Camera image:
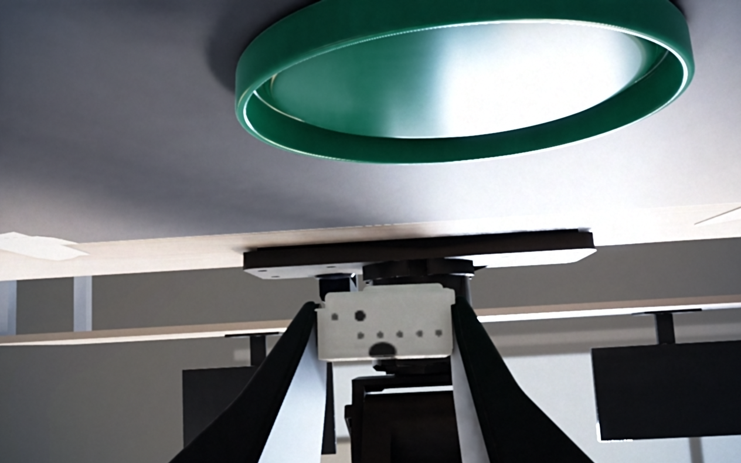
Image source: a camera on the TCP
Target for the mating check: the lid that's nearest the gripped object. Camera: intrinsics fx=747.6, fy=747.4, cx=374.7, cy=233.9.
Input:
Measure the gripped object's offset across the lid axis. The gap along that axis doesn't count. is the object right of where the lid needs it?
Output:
no

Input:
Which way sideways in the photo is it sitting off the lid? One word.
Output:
left

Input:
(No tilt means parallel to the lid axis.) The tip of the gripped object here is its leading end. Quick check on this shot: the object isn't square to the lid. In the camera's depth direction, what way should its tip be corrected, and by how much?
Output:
Toward the camera, 2°

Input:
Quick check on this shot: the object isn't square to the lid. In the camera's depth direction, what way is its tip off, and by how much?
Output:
Away from the camera, 2°

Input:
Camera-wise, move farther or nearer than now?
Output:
Farther

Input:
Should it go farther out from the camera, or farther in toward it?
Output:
Farther out from the camera, 7.6 mm.
